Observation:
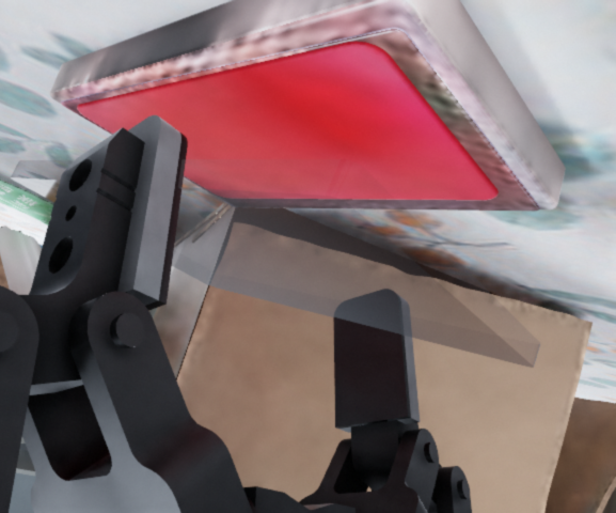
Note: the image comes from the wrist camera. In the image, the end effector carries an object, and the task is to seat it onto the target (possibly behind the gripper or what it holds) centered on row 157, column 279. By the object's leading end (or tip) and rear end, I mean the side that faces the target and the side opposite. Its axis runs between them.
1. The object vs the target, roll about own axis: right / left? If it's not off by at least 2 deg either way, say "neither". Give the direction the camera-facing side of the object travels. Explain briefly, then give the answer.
Across its leading end, its midline runs from [119, 159] to [339, 301]
Matched to the target, that would run from [121, 159] to [337, 301]
So it's rolled about 1° left
Final answer: neither

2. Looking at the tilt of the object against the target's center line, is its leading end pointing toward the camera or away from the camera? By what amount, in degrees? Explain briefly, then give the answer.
If it were straight, the object would be seen about 78° from end-on
It's seen about 78° from end-on
Its rear end leans 78 - 78 = 0°
Final answer: 0 deg

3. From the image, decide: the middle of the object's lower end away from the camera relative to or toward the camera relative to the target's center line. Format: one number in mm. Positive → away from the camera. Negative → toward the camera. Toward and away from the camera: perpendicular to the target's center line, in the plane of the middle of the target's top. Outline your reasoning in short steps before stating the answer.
Leading end at [250, 244], target at [279, 157]
Gap along the axis ≈ 27.1 mm
Pushed straight on, it lands at [280, 151]
Its miss has a component of 6.5 px toward the camera
Scale that way ≈ 1.32 px/mm
Offset = 6.5 / 1.32 = 4.9 mm
Final answer: -4.9

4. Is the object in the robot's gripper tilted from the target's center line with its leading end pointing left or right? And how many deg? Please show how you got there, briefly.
Leading end at [250, 244]
10 mm back along its center line: [235, 279]
If it were straight, that would be at [238, 280]
The difference has a component of 3.2 px left
At about 3.87 px/mm, that's 3.2 / 3.87 = 0.8 mm
Its rear end leans asin(0.8 / 10) = 5° that way, so its leading end points right
Final answer: Right, 5 deg

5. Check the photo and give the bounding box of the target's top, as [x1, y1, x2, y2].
[57, 27, 547, 220]

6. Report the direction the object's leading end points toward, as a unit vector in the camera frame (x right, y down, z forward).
[0.37, -0.90, 0.20]

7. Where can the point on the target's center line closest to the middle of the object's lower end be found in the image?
[249, 247]
